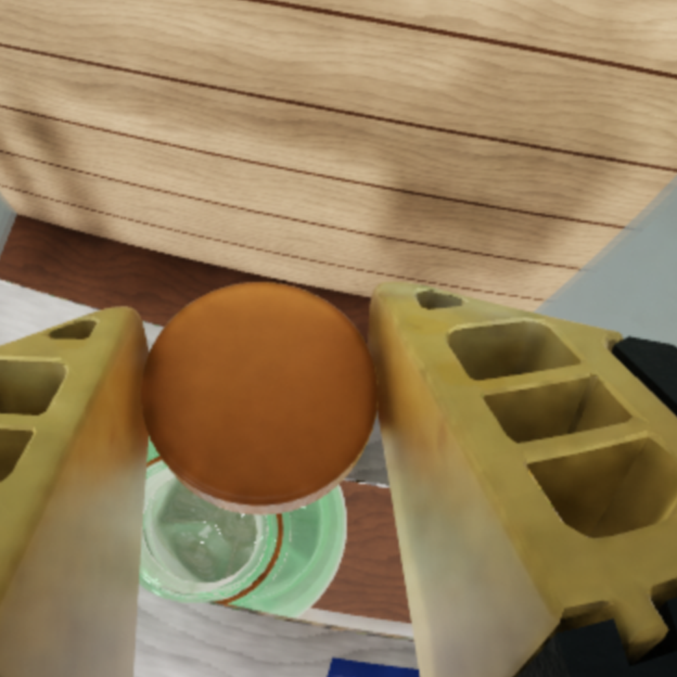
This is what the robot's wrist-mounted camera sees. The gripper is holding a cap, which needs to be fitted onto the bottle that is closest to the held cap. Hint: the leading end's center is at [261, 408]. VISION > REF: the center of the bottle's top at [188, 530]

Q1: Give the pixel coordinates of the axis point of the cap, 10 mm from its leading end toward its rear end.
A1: [259, 392]
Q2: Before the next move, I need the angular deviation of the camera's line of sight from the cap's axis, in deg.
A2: 12.1°
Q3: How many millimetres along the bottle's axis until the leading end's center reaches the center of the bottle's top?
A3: Hard to tell when looking along the axis: about 12 to 26 mm. A look from the side would settle it.
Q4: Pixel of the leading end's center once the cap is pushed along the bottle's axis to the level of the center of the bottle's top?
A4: [263, 424]
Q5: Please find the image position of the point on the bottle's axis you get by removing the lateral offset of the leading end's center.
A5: [170, 534]
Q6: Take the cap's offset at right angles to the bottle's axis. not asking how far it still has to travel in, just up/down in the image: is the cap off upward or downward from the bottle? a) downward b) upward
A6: b
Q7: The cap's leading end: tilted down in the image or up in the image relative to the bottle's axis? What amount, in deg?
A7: down, 4.6°
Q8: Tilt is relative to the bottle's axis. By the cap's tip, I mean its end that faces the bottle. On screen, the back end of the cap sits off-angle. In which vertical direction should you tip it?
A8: Down
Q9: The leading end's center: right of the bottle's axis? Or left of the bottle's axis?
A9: right
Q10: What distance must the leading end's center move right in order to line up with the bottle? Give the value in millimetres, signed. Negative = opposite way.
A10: -12.0
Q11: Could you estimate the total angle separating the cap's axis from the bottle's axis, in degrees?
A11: 4.6°
